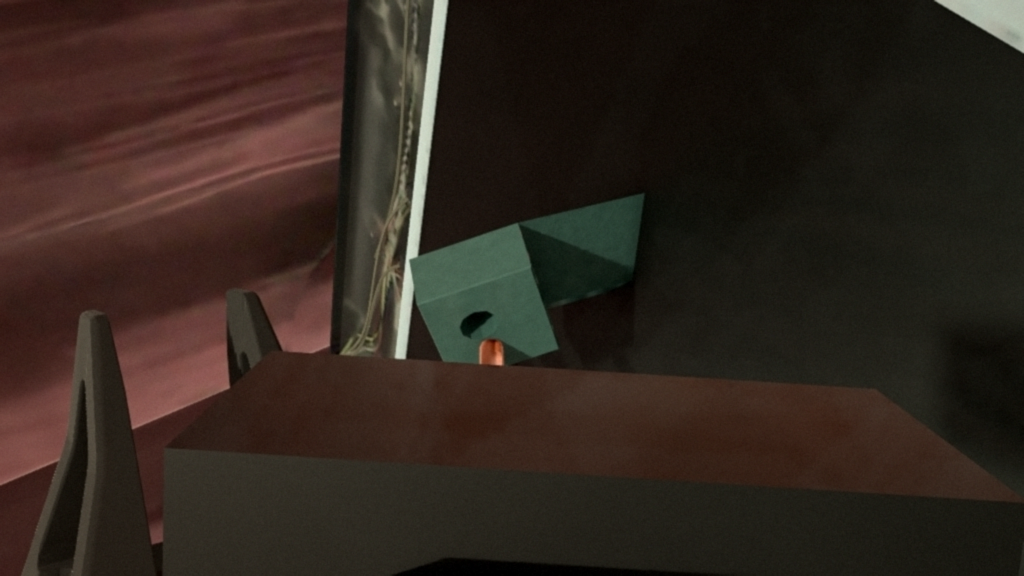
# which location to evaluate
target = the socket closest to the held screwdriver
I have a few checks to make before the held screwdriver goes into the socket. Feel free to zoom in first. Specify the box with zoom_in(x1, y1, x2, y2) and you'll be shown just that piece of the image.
zoom_in(430, 280, 540, 390)
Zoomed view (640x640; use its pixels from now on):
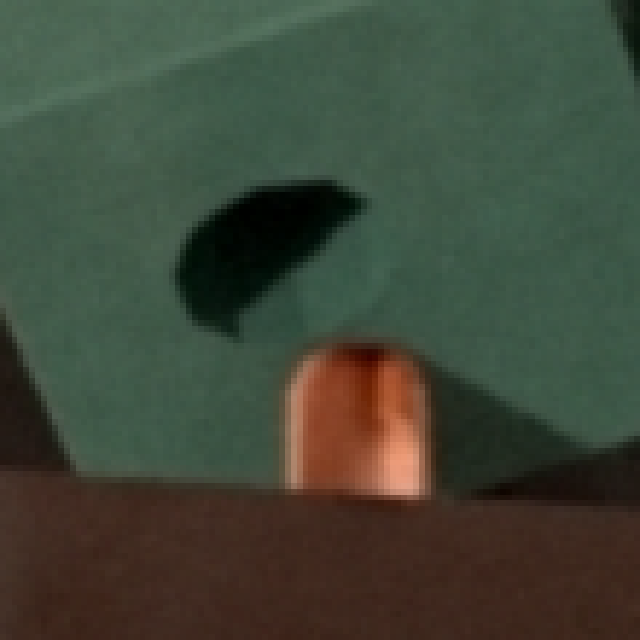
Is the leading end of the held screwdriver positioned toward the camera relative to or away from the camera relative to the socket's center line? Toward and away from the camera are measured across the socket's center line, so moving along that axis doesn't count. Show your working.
Leading end at (357, 392), socket at (285, 263)
Gap along the axis ≈ 0.6 mm
Pushed straight in, it lands at (355, 383)
Its miss has a component of 133.3 px away from the camera
Scale that way ≈ 16.53 px/mm
Offset = 133.3 / 16.53 = 8.1 mm
Answer: away
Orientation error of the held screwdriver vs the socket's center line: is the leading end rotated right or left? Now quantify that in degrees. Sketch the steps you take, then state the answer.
Leading end at (357, 392)
10 mm back along its center line: (354, 548)
If it were straight, that would be at (396, 550)
The difference has a component of 40.8 px left
At about 23.34 px/mm, that's 40.8 / 23.34 = 1.7 mm
Its back end leans asin(1.7 / 10) = 10° that way, so its leading end points right
Answer: 10 degrees right
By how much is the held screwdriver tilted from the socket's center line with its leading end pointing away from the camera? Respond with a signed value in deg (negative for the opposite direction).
3
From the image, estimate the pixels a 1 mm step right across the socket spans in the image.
23.1
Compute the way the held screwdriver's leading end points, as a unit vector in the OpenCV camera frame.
[0.00, -0.63, 0.78]
